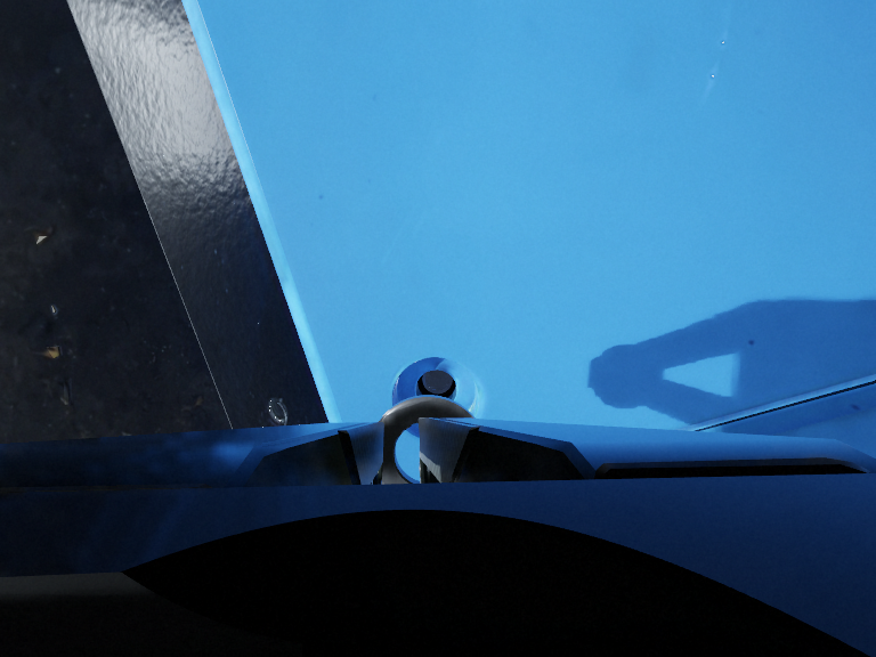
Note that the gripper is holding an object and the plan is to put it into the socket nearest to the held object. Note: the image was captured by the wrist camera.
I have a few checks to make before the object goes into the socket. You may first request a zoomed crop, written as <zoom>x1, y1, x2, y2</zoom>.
<zoom>280, 250, 560, 530</zoom>
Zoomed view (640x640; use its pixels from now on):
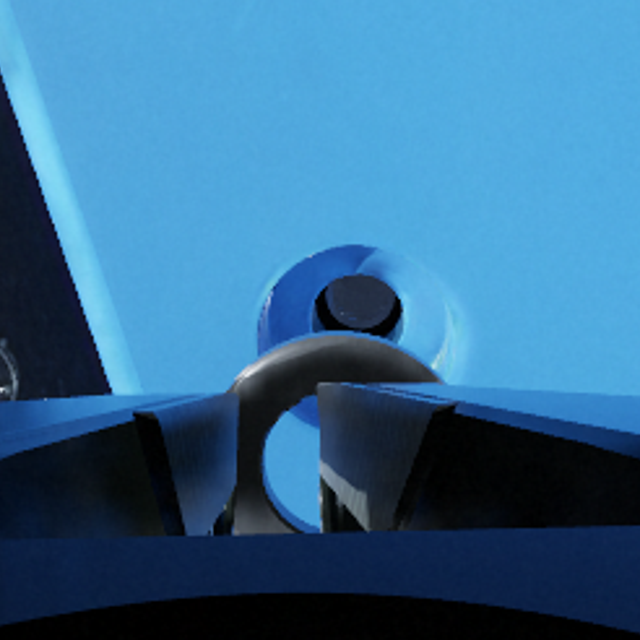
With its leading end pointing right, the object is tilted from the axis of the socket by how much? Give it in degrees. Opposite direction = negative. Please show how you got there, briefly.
Leading end at (340, 457)
10 mm back along its center line: (334, 502)
If it were straight, that would be at (336, 502)
The difference has a component of 1.8 px left
At about 9.83 px/mm, that's 1.8 / 9.83 = 0.2 mm
Its tail end leans asin(0.2 / 10) = 1° that way, so its leading end points right
Answer: 1
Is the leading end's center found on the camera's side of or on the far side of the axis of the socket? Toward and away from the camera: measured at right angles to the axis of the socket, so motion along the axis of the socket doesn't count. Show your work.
Leading end at (340, 457), socket at (356, 342)
Gap along the axis ≈ 77.1 mm
Pushed straight in, it lands at (355, 286)
Its miss has a component of 55.7 px towards the camera
Scale that way ≈ 4.8 px/mm
Offset = 55.7 / 4.8 = 11.6 mm
Answer: Camera's side
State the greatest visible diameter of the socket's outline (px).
197 px
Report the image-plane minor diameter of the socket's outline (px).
188 px
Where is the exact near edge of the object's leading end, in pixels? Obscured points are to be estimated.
(350, 330)
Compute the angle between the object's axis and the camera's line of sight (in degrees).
26 deg
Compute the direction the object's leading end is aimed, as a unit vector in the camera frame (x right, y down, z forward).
[0.03, -0.13, 0.99]
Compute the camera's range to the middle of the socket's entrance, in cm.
17.9 cm
